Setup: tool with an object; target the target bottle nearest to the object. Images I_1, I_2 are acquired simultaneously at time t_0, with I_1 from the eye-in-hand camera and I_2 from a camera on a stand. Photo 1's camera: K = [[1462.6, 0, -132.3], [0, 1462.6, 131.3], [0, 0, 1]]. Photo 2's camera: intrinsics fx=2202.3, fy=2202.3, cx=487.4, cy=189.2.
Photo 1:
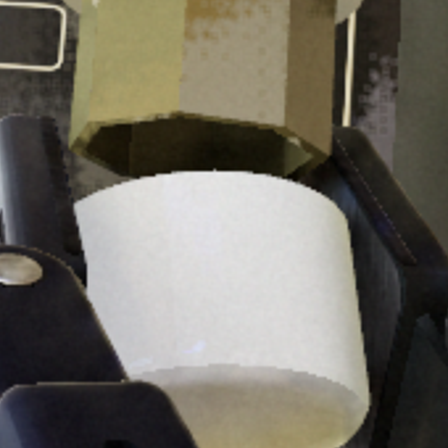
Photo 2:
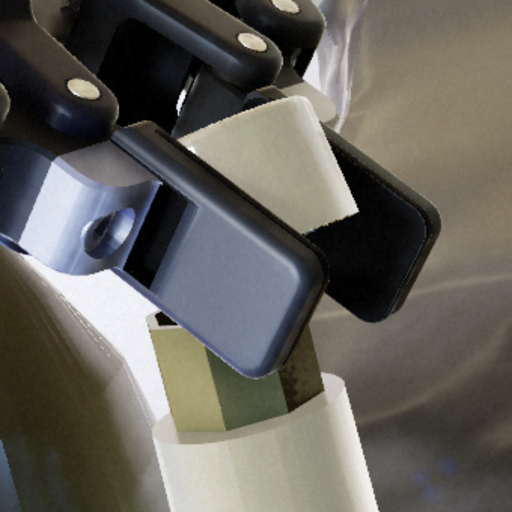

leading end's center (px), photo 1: (192, 245)
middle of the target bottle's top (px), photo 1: (196, 152)
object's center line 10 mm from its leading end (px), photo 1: (200, 335)
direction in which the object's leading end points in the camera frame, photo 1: [0.04, -0.85, 0.52]
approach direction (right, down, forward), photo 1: [0.13, -0.95, 0.29]
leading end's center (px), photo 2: (266, 250)
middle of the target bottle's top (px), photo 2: (221, 302)
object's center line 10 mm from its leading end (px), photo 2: (240, 190)
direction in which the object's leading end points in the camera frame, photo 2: [0.39, 0.92, 0.00]
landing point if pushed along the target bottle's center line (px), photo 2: (277, 294)
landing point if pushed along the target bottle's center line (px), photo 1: (196, 179)

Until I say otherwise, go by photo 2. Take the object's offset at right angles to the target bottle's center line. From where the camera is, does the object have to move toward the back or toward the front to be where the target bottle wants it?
back

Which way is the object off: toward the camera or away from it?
Toward the camera, 3.9 mm.

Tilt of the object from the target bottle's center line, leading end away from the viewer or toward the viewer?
toward

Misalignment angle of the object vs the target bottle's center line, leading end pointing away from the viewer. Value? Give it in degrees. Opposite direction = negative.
-12.9

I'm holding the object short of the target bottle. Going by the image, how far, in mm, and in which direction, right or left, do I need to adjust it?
8.6 mm, left

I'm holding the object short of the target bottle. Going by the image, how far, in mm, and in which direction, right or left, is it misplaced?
8.6 mm, right

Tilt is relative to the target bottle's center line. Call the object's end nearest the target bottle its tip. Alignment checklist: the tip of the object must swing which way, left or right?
left

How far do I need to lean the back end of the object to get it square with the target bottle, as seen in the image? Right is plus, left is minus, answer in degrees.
8.6°

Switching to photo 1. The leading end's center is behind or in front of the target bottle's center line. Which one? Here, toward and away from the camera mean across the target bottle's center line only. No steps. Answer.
behind
